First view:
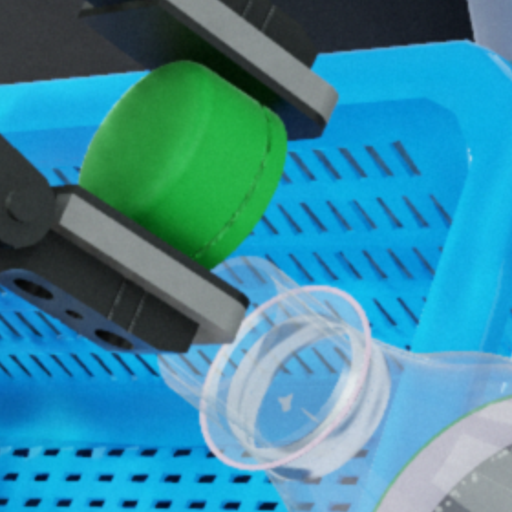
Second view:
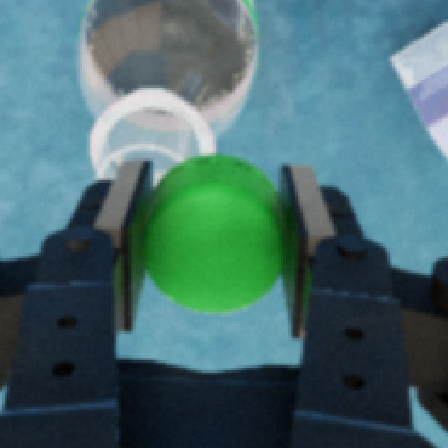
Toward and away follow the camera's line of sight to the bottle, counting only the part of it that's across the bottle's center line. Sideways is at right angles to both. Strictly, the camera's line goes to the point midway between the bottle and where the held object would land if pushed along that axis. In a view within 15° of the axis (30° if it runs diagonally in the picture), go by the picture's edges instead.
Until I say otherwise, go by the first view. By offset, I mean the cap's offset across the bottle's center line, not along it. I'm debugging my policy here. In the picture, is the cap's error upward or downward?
Upward
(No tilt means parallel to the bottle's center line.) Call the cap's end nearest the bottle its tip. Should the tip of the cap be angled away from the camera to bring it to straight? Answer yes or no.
yes
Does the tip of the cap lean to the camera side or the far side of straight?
It leans to the camera side, by 9.9°.
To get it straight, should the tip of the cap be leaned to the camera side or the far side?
Lean it 9.9° to the far side.
